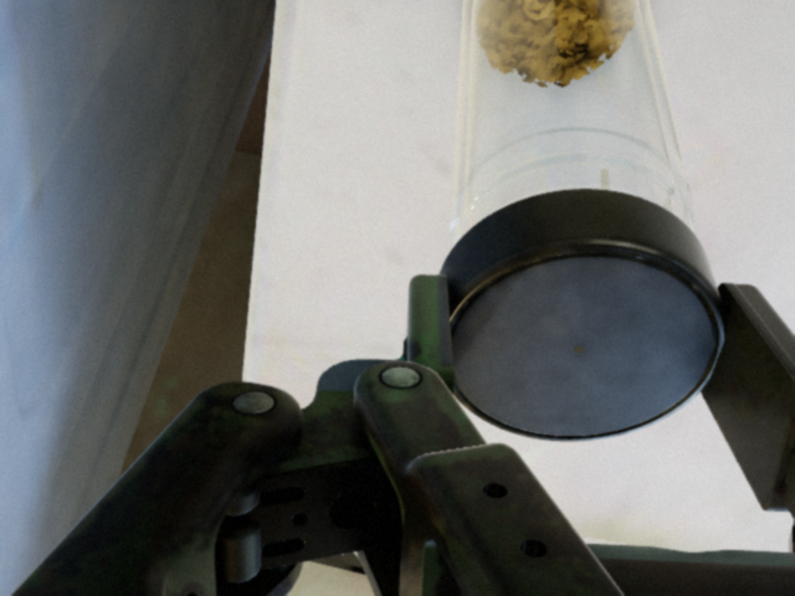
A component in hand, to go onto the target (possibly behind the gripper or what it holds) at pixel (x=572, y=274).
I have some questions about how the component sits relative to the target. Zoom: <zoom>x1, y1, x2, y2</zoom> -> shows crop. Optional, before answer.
<zoom>365, 90, 795, 520</zoom>
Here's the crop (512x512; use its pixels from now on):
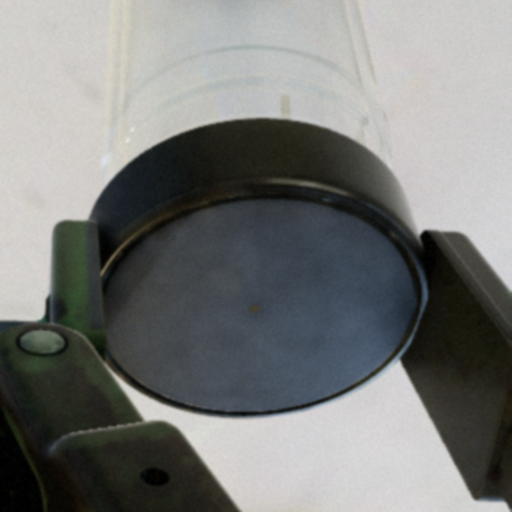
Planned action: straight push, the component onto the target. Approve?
No. Swing the component's tail end 4 degrees left and 2 degrees away from the camera, pivoting on its leading end. Then slide it straight on.
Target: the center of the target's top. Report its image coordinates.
(247, 220)
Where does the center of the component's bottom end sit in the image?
(245, 247)
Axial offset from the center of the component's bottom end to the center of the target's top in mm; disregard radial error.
5.8 mm
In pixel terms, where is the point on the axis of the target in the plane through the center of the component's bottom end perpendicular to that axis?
(248, 246)
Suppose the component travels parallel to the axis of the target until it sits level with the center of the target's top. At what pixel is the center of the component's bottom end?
(243, 221)
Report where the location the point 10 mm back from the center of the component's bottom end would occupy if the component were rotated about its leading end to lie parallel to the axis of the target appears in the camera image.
(247, 295)
